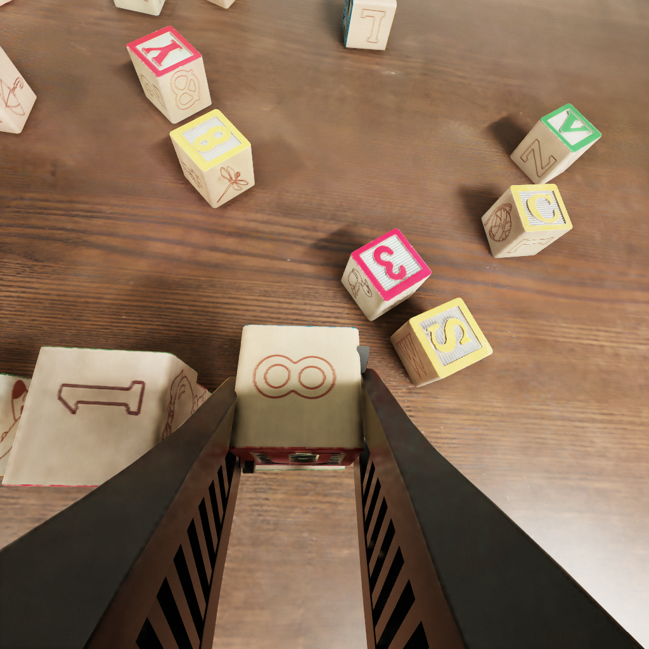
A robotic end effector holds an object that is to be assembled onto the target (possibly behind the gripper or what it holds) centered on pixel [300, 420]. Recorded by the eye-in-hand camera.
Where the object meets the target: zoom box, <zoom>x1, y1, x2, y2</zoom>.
<zoom>210, 320, 420, 530</zoom>
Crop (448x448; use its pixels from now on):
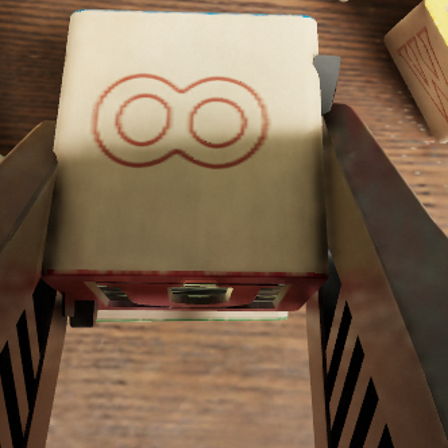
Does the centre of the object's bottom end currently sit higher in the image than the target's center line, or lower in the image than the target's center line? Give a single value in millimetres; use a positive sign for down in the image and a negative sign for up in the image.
-2
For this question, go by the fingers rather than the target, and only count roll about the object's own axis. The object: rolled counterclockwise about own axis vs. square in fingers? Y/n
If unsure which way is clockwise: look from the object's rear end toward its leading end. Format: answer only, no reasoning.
No
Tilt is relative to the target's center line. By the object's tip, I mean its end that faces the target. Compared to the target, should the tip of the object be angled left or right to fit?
Left.
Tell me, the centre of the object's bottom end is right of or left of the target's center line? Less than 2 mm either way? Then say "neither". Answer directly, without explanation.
neither
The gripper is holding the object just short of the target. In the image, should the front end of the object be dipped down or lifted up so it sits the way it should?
up
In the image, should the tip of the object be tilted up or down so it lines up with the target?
up
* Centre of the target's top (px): [192, 213]
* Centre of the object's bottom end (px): [192, 199]
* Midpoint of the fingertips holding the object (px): [191, 155]
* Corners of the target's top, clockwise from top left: [100, 111], [286, 115], [289, 321], [87, 323]
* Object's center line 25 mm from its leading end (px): [190, 144]
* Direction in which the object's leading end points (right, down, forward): [-0.05, 0.47, 0.88]
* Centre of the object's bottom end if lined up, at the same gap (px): [194, 212]
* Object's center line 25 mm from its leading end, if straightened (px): [205, 185]
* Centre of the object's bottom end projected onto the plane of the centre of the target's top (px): [190, 202]
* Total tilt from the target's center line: 11°
